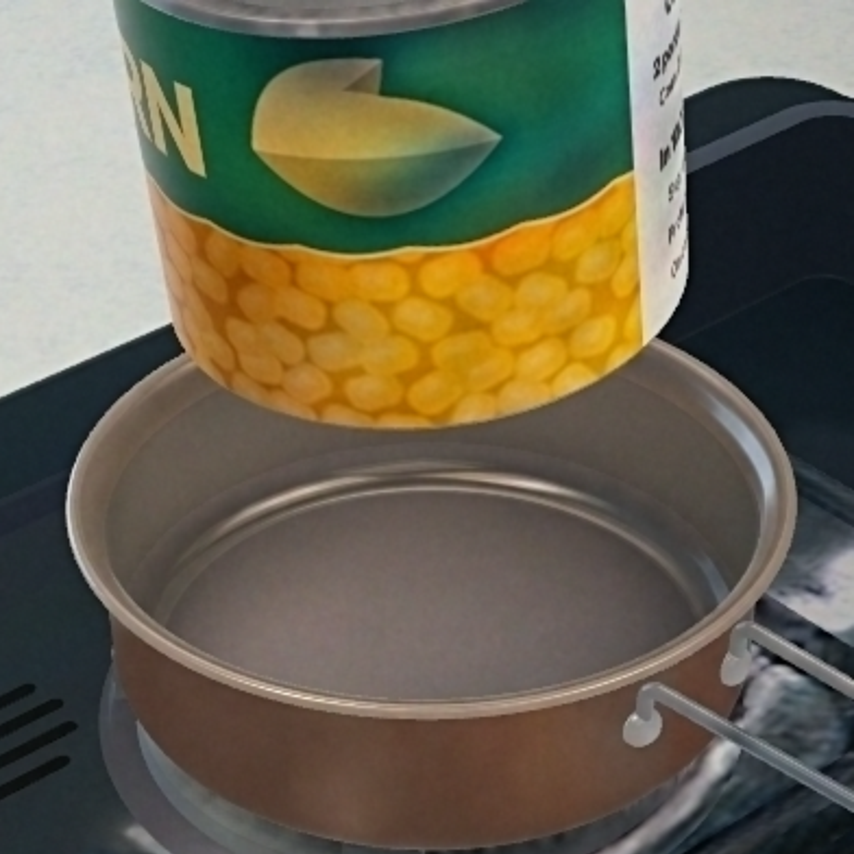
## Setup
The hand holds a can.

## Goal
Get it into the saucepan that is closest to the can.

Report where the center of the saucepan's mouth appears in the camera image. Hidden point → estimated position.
[427, 480]
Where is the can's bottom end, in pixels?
[426, 276]
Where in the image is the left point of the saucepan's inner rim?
[92, 487]
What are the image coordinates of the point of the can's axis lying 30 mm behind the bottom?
[403, 71]
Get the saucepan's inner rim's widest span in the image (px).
677 px
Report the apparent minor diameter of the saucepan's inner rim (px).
391 px
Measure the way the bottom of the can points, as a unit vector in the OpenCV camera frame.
[0.15, 0.79, 0.59]
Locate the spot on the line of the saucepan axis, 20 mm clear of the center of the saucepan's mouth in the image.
[424, 355]
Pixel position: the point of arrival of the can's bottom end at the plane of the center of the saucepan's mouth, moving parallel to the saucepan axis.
[431, 480]
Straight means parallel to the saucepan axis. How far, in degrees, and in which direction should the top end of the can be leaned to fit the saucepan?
4.1° to the right
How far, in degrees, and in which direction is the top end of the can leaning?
4.1° to the left
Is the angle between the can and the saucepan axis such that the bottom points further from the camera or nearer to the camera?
Further
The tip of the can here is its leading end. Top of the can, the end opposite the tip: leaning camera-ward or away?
Camera-ward
